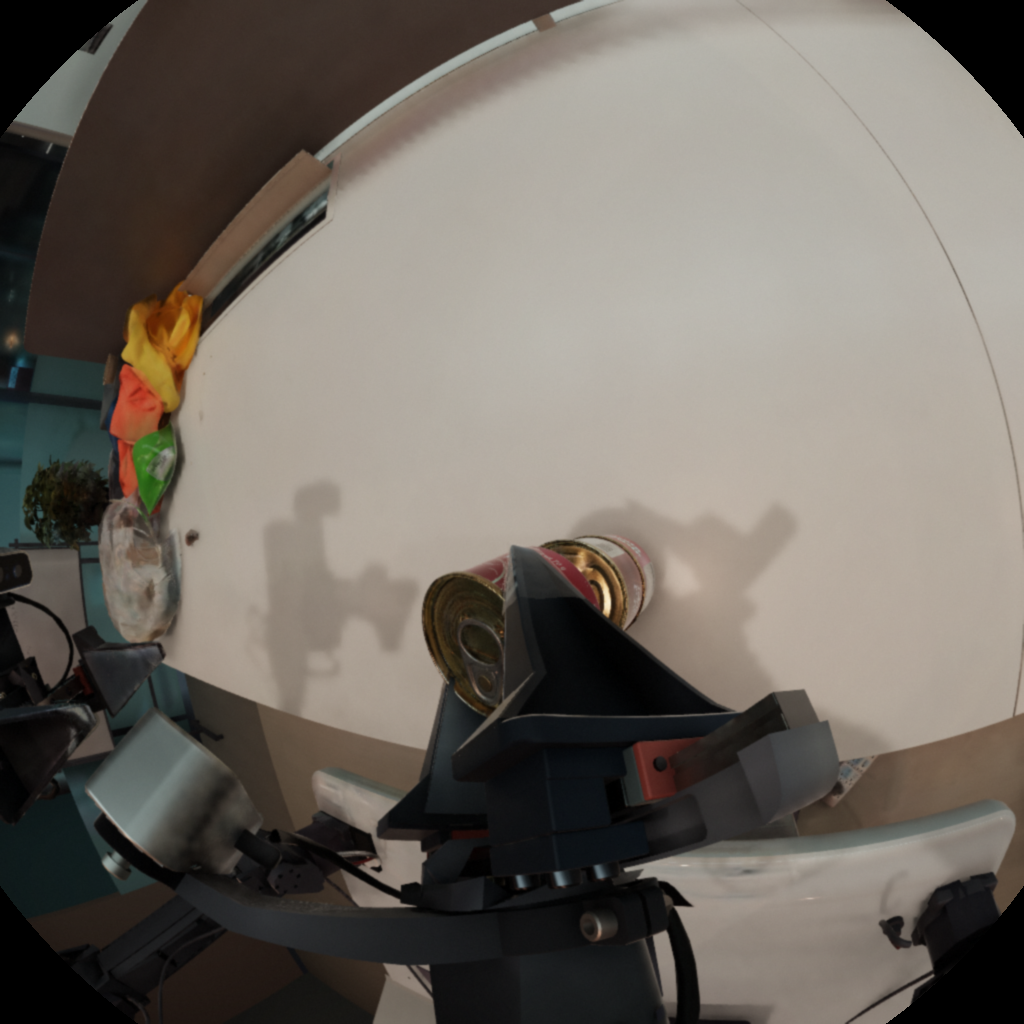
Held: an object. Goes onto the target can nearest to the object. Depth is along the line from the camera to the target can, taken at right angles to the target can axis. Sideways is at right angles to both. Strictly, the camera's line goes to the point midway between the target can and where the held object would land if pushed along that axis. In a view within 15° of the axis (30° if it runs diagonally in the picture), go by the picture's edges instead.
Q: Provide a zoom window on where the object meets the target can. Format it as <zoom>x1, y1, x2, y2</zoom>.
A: <zoom>450, 500, 670, 720</zoom>
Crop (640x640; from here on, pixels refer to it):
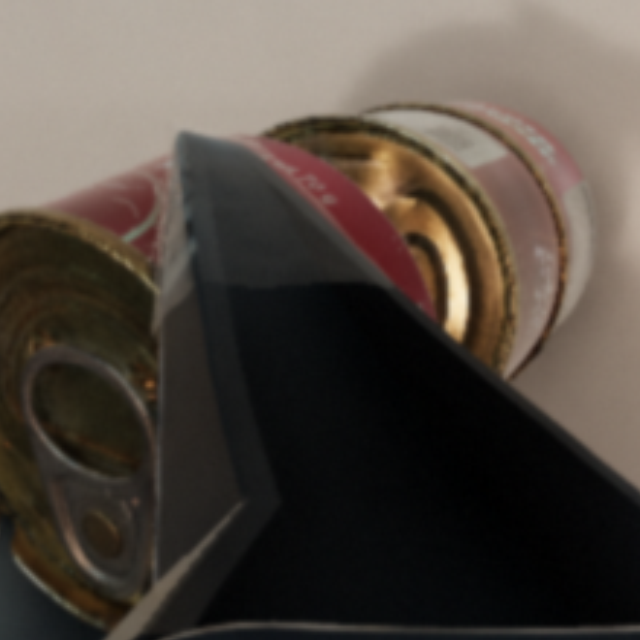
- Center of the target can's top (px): [336, 299]
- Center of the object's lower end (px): [280, 322]
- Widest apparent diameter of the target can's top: 367 px
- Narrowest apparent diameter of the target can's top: 336 px
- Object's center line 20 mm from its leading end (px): [183, 382]
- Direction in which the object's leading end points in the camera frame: [0.65, -0.20, 0.73]
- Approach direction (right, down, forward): [0.47, 0.01, 0.88]
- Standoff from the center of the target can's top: 19.6 mm
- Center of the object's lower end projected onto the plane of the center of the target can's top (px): [334, 296]
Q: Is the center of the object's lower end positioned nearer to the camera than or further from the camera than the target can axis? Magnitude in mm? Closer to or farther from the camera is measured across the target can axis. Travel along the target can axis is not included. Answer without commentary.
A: 0.0 mm
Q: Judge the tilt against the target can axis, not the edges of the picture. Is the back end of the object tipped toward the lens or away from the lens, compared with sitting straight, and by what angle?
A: Away from the lens, 17°
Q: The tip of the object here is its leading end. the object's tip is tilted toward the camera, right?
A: yes
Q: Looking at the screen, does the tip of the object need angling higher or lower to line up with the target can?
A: Lower
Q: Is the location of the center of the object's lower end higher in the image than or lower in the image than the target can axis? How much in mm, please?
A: 0.5 mm higher
